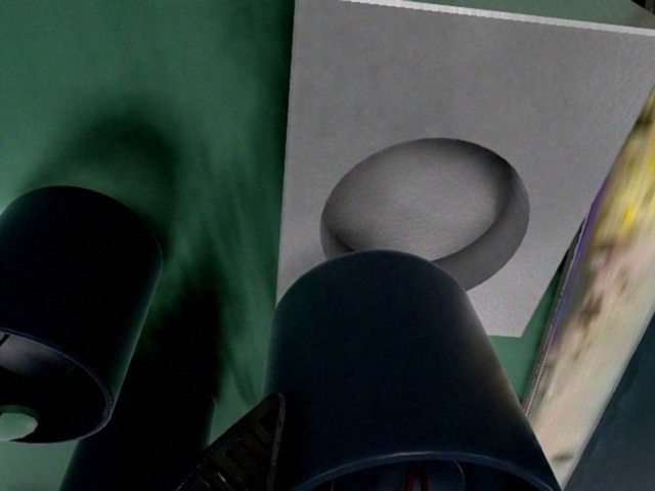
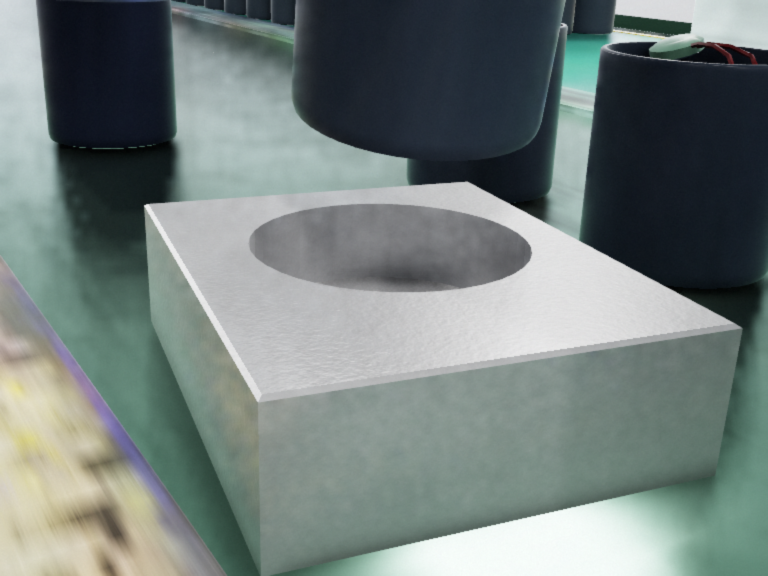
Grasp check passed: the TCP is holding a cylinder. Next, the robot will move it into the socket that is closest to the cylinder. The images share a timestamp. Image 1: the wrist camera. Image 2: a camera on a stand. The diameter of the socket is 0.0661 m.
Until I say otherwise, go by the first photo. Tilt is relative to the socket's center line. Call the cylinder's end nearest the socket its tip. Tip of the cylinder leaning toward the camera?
No

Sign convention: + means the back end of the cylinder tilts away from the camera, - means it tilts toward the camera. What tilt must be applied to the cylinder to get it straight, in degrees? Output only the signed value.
+11

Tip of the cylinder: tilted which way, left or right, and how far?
4° to the left

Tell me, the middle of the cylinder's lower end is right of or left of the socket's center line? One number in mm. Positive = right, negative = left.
-20.9

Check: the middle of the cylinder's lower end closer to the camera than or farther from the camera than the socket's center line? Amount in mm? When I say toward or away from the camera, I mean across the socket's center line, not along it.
Farther, 16.6 mm

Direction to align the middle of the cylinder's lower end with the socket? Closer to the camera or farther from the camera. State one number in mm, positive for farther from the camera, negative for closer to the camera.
-16.6
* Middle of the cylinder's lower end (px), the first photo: (371, 334)
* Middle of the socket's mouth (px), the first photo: (423, 230)
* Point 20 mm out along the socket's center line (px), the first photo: (433, 273)
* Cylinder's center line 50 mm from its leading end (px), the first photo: (395, 477)
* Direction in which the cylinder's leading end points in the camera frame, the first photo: [-0.03, -0.48, 0.87]
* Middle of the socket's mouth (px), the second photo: (390, 241)
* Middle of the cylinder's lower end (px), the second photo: (415, 113)
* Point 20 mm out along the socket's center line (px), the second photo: (393, 158)
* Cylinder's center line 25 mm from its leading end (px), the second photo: (427, 14)
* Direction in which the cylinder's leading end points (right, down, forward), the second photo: [-0.10, 0.85, 0.52]
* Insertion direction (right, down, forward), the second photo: [-0.03, 0.93, 0.35]
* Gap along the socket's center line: 25.6 mm
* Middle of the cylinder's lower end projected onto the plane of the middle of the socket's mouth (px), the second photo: (410, 211)
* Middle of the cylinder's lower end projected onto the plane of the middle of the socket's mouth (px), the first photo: (366, 277)
